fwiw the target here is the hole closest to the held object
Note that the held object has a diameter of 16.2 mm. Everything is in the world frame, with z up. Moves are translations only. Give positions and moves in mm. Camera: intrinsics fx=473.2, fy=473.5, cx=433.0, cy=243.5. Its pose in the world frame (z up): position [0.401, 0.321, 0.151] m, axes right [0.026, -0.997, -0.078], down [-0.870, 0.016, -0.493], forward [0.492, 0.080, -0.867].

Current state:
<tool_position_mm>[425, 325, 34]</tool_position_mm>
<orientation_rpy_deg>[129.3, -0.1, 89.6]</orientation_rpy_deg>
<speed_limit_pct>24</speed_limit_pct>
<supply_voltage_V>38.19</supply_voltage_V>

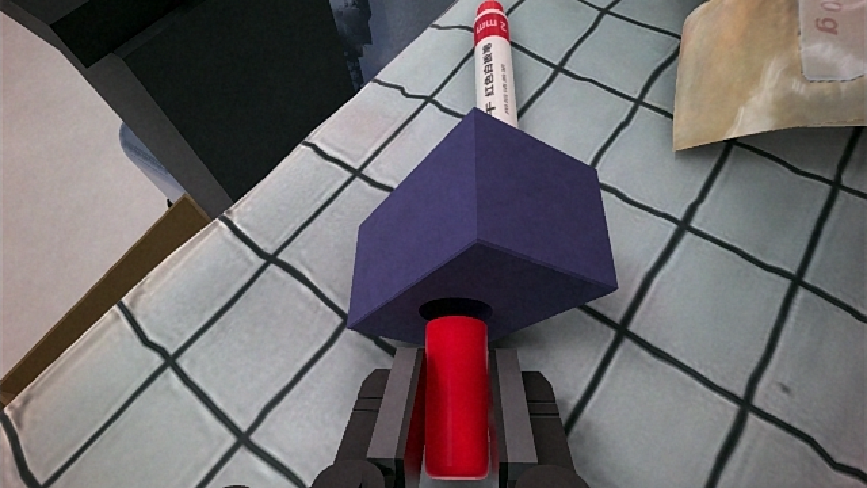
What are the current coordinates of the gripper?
[425, 325, 34]
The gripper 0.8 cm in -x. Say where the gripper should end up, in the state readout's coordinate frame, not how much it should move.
[417, 325, 34]
